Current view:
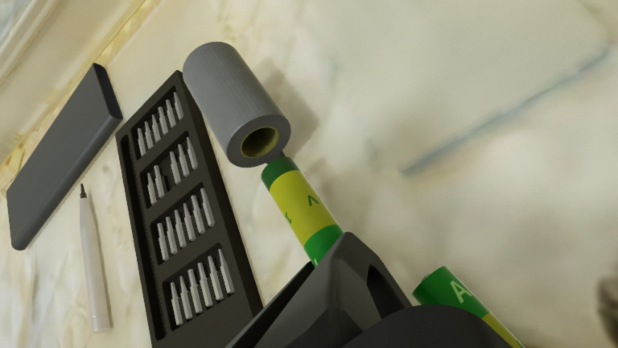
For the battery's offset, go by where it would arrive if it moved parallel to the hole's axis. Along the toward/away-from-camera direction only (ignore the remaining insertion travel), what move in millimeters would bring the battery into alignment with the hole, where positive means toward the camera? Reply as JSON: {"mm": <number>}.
{"mm": 3.3}
